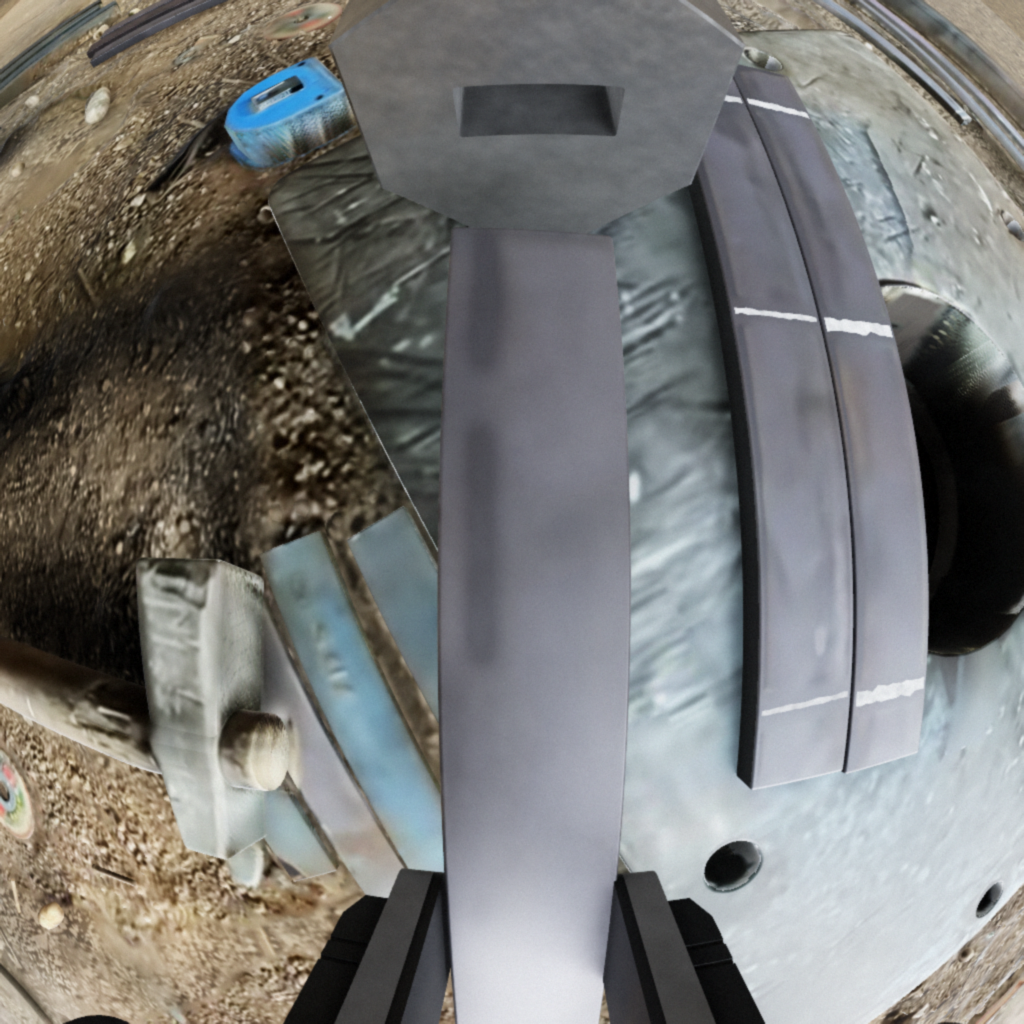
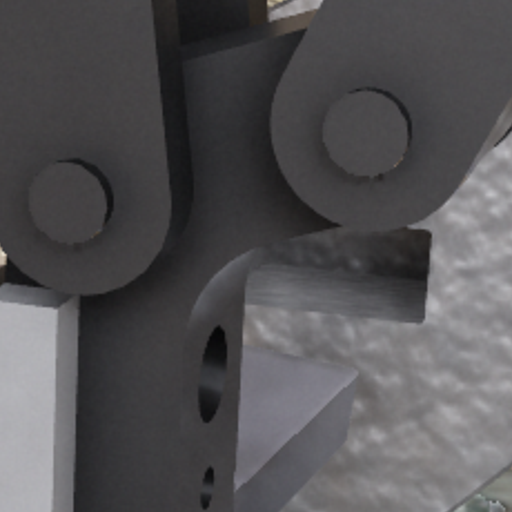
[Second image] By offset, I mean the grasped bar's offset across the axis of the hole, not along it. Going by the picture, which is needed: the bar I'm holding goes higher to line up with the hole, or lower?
higher
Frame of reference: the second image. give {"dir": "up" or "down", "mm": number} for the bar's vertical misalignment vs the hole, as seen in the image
{"dir": "down", "mm": 9.9}
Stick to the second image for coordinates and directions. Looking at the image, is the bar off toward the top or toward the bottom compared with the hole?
It's off toward the bottom of the image.
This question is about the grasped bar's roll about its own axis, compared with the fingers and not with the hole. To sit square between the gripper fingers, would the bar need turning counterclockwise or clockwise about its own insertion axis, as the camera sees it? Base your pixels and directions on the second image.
Counterclockwise
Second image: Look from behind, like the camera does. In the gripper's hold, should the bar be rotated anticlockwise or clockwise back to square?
It should be rotated anticlockwise by 5.7 degrees.
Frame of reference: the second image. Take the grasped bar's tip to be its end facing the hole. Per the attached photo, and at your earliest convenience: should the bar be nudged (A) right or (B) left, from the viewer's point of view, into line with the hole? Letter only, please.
A
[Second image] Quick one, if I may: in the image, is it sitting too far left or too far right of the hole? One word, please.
left
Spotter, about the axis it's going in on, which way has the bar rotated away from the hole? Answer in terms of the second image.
Clockwise
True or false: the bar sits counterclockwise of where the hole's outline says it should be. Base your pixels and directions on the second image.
False.
